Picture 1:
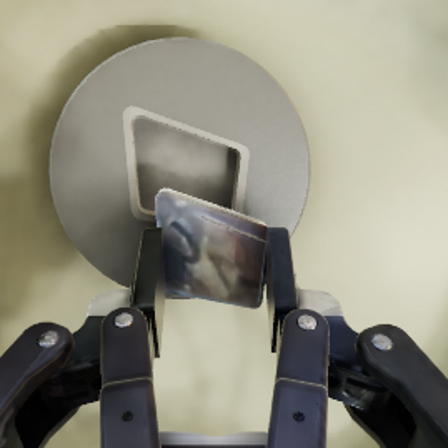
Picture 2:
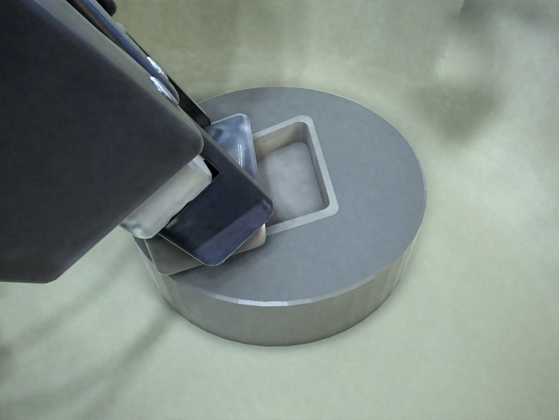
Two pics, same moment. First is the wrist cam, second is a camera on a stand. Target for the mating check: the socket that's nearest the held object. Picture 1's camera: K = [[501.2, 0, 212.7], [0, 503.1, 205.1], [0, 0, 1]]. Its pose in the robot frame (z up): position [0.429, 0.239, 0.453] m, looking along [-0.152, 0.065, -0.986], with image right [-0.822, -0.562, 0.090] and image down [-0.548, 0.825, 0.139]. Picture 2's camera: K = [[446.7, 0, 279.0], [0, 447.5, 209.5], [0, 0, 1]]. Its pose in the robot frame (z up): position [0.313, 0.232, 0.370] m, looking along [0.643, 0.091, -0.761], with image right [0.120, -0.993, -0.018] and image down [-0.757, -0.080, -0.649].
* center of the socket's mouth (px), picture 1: (183, 173)
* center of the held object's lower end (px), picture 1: (208, 243)
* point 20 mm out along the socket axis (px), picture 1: (185, 177)
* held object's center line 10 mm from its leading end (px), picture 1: (209, 249)
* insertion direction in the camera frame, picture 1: [-0.09, -0.14, 0.99]
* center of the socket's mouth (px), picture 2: (274, 171)
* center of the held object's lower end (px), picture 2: (210, 206)
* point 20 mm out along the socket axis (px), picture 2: (272, 122)
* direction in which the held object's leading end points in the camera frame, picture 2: [0.04, 0.69, 0.72]
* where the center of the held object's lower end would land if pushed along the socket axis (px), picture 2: (212, 218)
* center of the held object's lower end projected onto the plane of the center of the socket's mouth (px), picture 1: (207, 240)

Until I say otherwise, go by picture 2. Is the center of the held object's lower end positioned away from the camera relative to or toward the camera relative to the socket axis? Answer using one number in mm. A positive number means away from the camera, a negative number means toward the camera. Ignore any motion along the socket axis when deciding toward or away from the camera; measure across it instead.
-17.2

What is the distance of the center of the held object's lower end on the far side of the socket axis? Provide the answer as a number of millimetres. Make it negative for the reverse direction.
-17.2

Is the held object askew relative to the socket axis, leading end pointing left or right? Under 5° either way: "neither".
neither

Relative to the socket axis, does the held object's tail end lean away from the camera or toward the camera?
away

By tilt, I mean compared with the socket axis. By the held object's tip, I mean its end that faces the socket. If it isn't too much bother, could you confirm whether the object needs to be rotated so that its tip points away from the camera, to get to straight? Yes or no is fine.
Yes
